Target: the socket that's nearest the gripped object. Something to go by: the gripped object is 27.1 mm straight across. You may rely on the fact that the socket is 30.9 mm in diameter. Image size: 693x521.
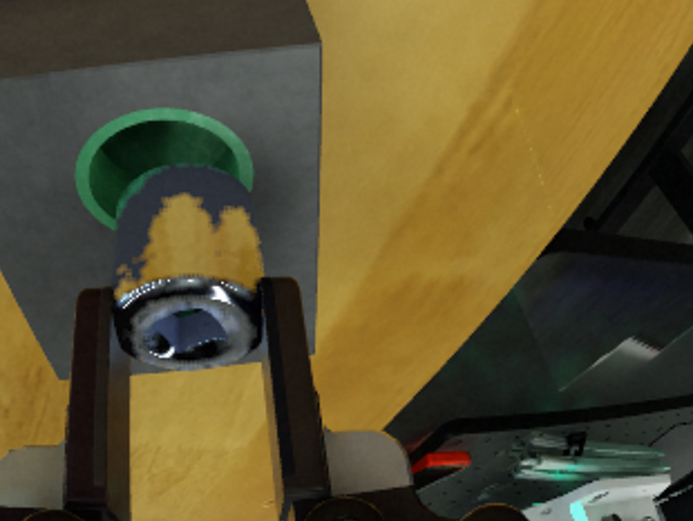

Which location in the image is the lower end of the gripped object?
[186, 214]
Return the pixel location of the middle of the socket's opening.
[164, 180]
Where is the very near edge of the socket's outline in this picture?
[162, 119]
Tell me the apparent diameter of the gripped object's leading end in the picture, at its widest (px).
139 px
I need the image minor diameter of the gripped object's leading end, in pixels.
98 px
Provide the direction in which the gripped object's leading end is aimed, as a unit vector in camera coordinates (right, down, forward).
[-0.11, -0.63, 0.77]
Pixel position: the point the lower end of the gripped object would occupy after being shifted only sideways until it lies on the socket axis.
[164, 209]
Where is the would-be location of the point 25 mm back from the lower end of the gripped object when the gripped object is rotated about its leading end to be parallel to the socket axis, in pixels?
[192, 319]
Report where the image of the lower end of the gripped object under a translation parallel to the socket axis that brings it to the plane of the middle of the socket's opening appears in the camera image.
[184, 185]
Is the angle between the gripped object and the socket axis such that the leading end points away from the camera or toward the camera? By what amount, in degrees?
0°
